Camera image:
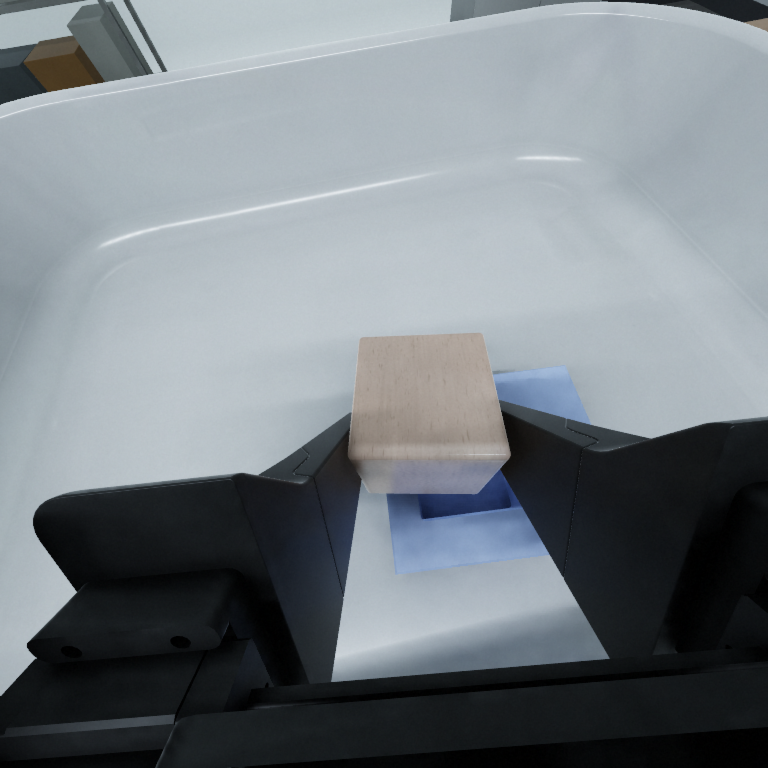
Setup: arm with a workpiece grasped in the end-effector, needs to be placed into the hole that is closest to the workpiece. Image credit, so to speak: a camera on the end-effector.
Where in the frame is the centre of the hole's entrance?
(464, 455)
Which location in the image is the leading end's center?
(419, 440)
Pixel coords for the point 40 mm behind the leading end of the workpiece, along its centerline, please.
(422, 394)
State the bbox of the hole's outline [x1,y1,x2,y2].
[404, 399, 534, 521]
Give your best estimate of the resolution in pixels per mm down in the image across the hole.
2.1
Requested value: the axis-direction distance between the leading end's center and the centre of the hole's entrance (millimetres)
12.4 mm
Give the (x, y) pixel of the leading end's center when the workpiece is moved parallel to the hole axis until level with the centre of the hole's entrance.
(418, 446)
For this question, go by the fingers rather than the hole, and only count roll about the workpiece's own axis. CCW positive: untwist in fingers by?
+6°
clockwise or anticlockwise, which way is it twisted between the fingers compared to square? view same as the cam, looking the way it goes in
clockwise
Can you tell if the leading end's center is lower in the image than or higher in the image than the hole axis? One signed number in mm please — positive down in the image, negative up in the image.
-4.8
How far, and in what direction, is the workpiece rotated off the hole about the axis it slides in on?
8 degrees clockwise
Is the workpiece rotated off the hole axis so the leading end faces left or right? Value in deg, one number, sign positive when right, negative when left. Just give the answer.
1
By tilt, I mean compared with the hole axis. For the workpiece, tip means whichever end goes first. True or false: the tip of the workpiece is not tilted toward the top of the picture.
True
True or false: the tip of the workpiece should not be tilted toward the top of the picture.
False
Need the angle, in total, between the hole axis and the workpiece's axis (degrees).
9°
